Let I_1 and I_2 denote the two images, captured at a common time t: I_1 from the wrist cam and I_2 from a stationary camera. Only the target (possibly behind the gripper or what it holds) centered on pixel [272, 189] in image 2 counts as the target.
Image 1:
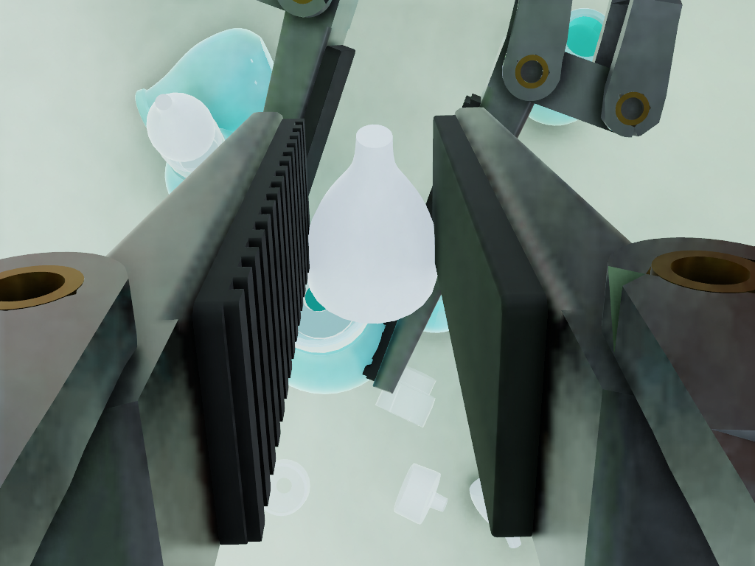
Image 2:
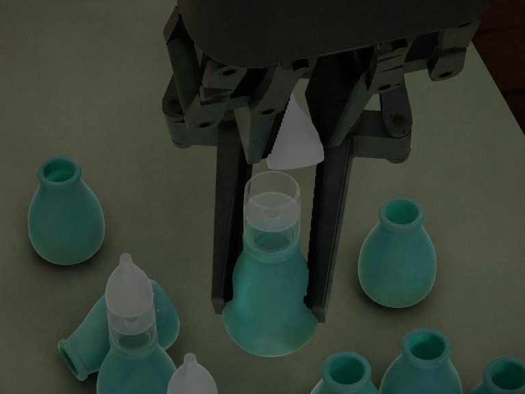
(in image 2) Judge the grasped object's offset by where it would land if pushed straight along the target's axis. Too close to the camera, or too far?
Too far.

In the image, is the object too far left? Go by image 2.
No

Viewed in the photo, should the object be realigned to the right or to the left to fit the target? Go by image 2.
Left

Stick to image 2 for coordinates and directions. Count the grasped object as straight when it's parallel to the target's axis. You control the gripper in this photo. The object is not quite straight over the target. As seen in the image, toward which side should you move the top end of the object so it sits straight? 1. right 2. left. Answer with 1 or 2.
1

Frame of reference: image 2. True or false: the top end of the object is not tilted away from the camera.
False

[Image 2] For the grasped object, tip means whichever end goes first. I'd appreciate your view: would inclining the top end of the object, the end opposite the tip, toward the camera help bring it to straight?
Yes
